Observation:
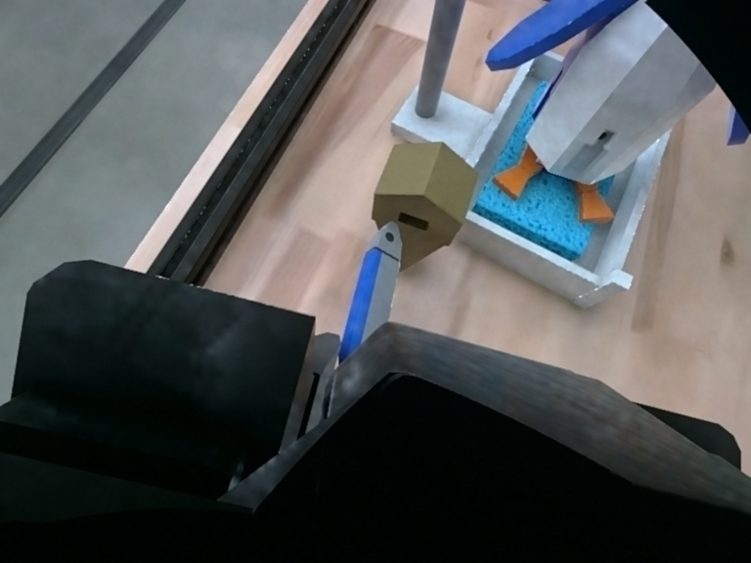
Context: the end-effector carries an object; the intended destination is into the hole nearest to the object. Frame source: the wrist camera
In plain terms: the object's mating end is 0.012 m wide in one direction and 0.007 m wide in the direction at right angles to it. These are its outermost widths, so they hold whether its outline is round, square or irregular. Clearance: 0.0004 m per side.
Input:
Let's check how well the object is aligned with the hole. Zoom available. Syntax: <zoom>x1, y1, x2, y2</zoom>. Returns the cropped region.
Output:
<zoom>280, 160, 450, 330</zoom>
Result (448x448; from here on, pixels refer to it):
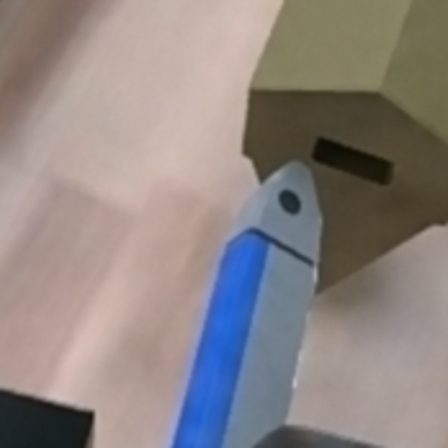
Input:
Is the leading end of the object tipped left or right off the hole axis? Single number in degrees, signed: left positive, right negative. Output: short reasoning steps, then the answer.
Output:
Leading end at x=291, y=172
30 mm back along its center line: x=250, y=348
If it were straight, that would be at x=220, y=356
The difference has a component of 25.8 px right
At about 7.47 px/mm, that's 25.8 / 7.47 = 3.5 mm
Its back end leans asin(3.5 / 30) = 7° that way, so its leading end points left
So: 7
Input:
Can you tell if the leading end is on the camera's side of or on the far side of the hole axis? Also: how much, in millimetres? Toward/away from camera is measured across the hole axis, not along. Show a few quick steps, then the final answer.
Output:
Leading end at x=291, y=172, hole at x=353, y=161
Gap along the axis ≈ 5.9 mm
Pushed straight in, it lands at x=304, y=138
Its miss has a component of 4.6 px towards the camera
Scale that way ≈ 3.33 px/mm
Offset = 4.6 / 3.33 = 1.4 mm
So: Camera's side, 1.4 mm
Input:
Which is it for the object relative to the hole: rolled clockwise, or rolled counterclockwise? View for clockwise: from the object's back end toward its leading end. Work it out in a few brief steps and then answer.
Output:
Across its leading end, its midline runs from x=278, y=164 to x=303, y=179
Matched to the hole, that would run from x=276, y=168 to x=306, y=176
So it's rolled about 27° clockwise
So: Clockwise
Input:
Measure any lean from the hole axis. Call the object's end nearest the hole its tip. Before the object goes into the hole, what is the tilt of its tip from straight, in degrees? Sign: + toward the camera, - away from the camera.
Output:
-12°
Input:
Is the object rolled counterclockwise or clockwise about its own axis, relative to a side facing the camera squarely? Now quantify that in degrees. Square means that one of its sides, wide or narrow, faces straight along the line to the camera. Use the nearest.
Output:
Clockwise, 28 deg
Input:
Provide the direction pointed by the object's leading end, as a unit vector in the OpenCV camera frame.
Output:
[0.20, -0.85, 0.50]
